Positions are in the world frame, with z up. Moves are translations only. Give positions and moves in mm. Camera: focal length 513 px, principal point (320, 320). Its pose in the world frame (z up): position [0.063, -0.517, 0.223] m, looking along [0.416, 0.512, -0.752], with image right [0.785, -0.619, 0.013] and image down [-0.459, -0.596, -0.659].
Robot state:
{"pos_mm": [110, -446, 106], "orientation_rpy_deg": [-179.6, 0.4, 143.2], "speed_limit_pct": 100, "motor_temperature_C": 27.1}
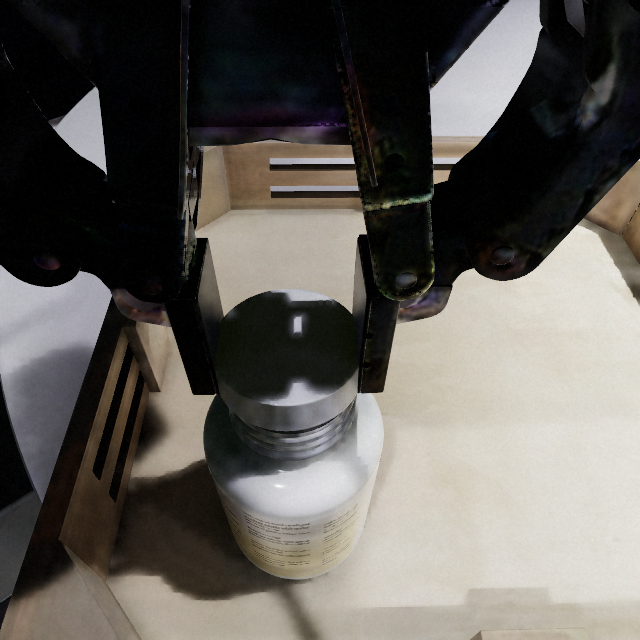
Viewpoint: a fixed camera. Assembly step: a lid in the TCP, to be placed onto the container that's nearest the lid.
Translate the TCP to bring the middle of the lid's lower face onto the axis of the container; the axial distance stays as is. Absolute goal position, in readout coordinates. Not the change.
[109, -448, 106]
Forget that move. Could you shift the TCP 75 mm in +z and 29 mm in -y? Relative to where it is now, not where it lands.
[0, -29, 75]
